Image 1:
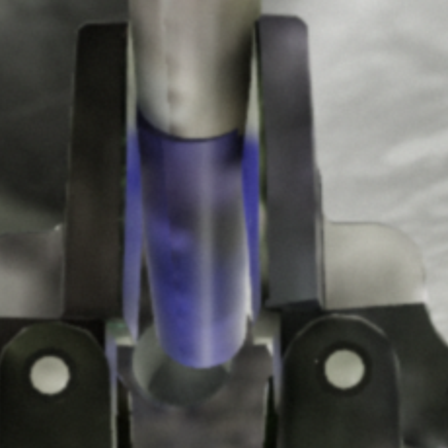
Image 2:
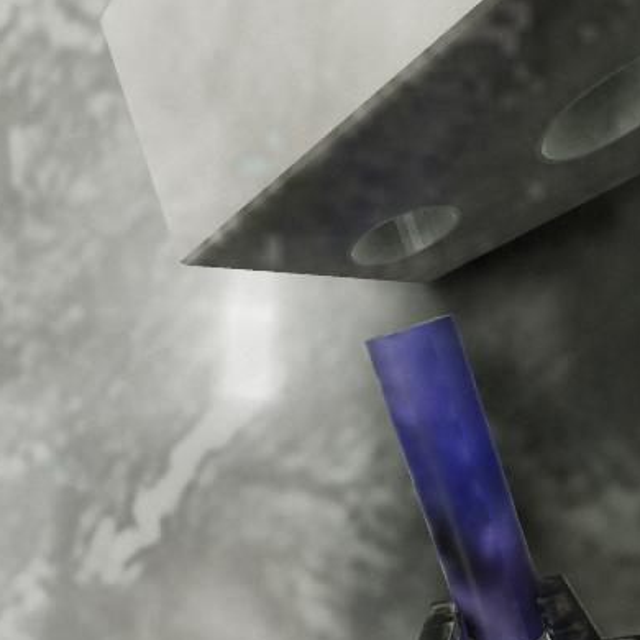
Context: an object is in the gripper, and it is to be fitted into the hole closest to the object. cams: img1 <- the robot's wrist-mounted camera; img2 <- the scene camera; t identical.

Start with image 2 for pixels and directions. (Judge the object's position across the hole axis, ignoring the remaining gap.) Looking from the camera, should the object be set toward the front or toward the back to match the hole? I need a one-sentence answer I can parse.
It should be set toward the front.

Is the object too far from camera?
Yes

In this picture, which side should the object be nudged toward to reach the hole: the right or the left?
It should be nudged toward the right.

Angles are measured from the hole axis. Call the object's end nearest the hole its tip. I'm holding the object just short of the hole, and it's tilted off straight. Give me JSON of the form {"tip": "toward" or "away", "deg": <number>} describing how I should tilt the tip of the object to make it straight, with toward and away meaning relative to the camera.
{"tip": "away", "deg": 8}

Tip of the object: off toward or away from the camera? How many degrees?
Toward, 8°

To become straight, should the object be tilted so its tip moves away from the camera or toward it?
It should be tilted so its tip moves away from the camera.
